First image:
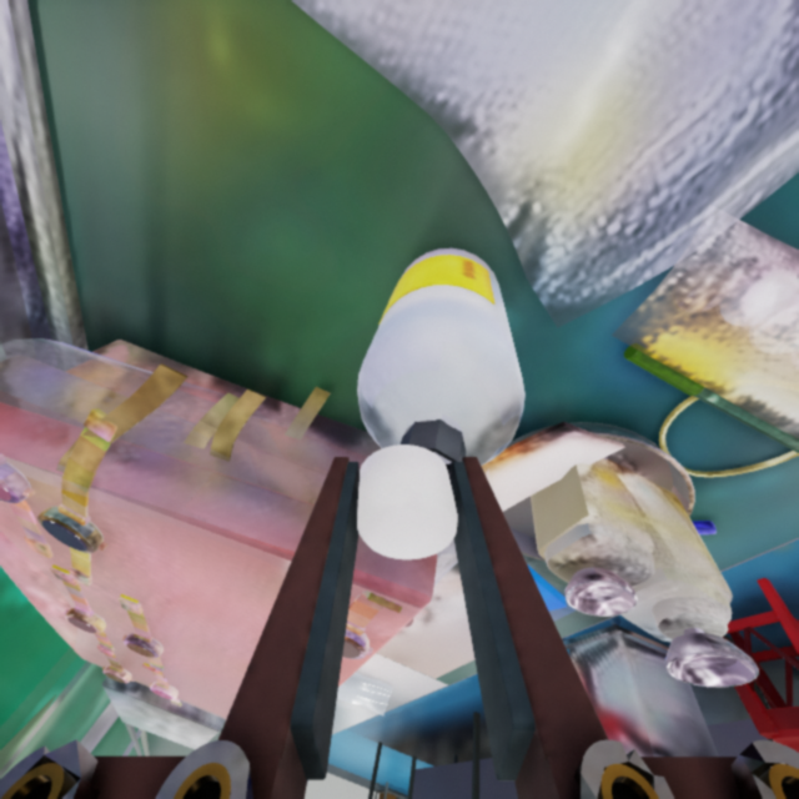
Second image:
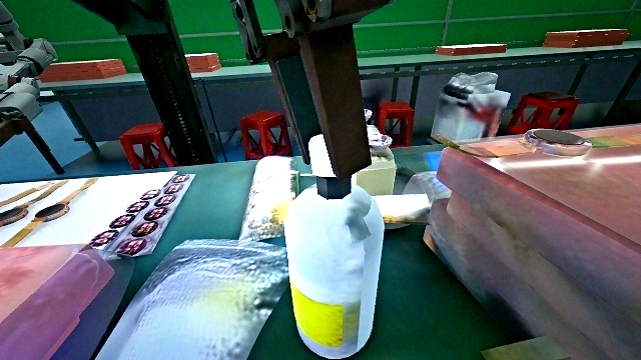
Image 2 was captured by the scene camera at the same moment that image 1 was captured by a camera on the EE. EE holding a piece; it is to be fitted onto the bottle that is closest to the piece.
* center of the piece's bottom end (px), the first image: (403, 478)
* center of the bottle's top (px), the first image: (428, 474)
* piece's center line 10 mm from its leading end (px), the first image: (404, 504)
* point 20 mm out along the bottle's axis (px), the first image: (418, 526)
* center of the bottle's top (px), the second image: (333, 170)
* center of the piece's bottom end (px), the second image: (336, 168)
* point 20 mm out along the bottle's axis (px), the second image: (332, 140)
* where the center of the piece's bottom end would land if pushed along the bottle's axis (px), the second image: (336, 176)
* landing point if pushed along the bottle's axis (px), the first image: (406, 465)
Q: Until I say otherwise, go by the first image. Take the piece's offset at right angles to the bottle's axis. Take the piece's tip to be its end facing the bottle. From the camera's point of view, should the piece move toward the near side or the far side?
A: Toward the far side.
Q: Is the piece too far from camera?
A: No
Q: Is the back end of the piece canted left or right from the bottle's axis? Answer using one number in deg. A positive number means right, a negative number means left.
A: 12
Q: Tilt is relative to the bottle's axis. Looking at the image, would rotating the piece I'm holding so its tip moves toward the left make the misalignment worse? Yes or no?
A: Yes
